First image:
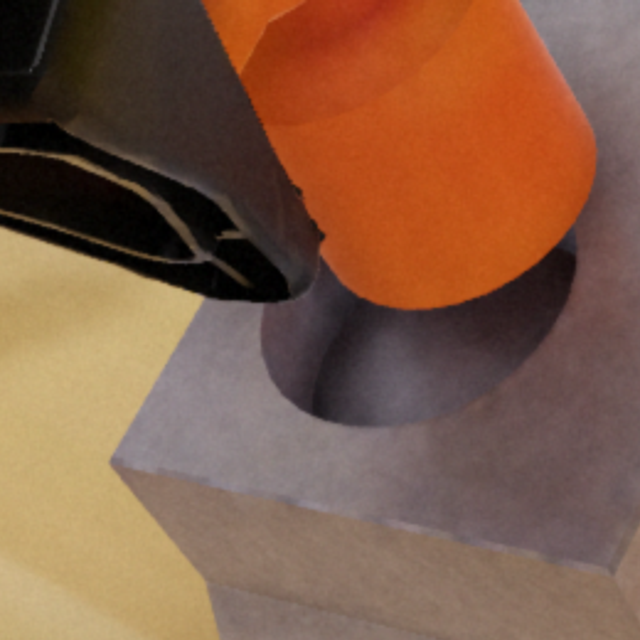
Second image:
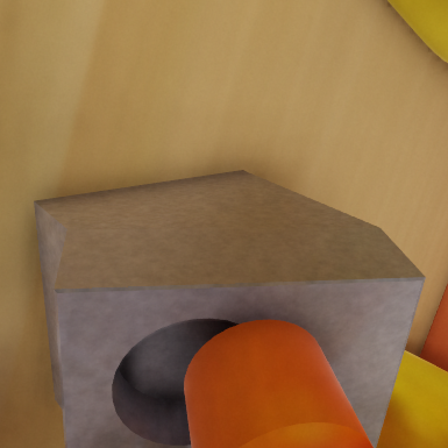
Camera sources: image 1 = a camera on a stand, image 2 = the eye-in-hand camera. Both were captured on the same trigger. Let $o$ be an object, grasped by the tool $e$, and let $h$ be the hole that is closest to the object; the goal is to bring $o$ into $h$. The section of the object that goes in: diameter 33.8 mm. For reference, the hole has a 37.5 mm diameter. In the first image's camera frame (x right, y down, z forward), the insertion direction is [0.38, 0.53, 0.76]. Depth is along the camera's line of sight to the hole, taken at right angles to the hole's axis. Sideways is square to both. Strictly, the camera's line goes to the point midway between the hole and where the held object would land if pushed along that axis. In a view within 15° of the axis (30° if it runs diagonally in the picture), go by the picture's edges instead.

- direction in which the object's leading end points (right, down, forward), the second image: [-0.23, -0.44, 0.87]
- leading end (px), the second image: (255, 377)
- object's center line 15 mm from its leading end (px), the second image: (271, 428)
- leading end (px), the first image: (456, 190)
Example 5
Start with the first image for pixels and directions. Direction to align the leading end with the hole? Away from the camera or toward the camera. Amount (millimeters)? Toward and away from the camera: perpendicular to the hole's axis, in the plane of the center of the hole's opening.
toward, 10 mm
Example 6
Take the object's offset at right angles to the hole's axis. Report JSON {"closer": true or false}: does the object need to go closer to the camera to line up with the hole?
{"closer": true}
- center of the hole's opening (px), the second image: (196, 386)
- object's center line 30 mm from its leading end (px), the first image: (349, 5)
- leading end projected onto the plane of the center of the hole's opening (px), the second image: (255, 376)
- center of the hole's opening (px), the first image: (415, 289)
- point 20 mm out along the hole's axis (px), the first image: (342, 172)
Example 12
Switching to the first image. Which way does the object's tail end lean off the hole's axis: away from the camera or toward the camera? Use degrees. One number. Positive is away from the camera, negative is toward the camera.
0
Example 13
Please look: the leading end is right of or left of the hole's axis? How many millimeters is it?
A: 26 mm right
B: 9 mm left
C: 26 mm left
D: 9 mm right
D
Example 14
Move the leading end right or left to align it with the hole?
left
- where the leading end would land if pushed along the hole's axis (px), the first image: (457, 192)
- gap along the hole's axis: 0 mm
